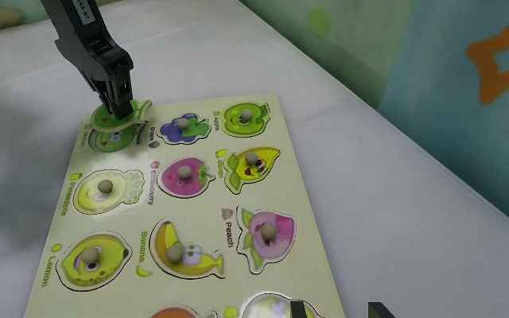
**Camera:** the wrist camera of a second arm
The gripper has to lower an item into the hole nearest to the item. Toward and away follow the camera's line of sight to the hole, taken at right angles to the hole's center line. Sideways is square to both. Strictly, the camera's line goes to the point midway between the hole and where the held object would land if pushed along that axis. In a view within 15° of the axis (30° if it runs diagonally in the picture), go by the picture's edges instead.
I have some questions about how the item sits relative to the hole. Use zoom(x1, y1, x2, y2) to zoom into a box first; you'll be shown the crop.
zoom(60, 60, 220, 220)
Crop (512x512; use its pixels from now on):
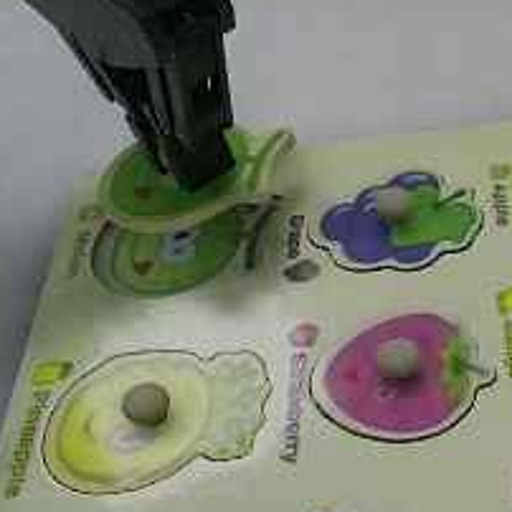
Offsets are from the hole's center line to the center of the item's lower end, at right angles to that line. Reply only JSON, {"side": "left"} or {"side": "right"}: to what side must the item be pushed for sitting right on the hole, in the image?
{"side": "left"}
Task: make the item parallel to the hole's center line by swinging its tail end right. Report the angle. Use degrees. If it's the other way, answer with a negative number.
0.8
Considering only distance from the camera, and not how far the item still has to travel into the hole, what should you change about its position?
Move it closer to the camera
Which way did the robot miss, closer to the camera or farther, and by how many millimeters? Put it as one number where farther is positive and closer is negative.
+2 mm
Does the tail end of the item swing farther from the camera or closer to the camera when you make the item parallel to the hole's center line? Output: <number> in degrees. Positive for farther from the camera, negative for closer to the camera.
-5.0
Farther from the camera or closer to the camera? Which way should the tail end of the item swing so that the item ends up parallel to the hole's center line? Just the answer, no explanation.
Closer
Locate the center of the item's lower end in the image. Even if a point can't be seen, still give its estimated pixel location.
(203, 174)
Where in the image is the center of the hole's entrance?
(190, 234)
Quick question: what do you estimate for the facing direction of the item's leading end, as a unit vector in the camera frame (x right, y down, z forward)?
[0.08, 0.70, 0.71]
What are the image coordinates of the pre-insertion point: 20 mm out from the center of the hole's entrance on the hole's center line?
(169, 190)
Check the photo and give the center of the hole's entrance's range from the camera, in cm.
37.5 cm
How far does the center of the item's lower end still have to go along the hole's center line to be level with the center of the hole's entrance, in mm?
20 mm
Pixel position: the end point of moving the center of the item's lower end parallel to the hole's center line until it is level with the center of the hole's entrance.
(222, 217)
